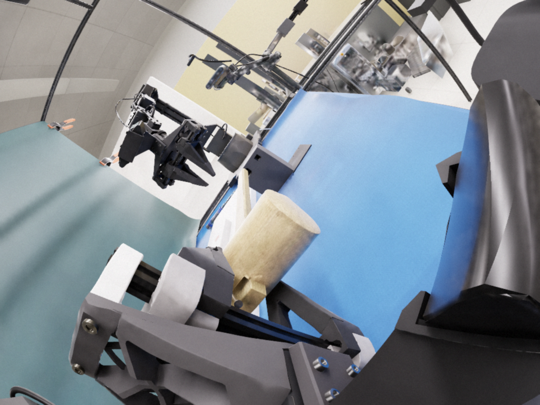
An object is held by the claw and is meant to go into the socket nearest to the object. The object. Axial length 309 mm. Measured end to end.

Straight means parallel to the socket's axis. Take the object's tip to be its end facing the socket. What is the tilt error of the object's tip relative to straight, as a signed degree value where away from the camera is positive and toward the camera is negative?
+6°

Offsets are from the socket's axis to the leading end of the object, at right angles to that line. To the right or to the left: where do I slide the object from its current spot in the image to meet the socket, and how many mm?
To the right, 6.0 mm

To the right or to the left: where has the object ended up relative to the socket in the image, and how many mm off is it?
To the left, 6.0 mm

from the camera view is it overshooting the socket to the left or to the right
to the left

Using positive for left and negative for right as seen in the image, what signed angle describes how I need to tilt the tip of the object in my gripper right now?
-3°

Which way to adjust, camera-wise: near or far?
Far.

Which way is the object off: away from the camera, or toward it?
toward
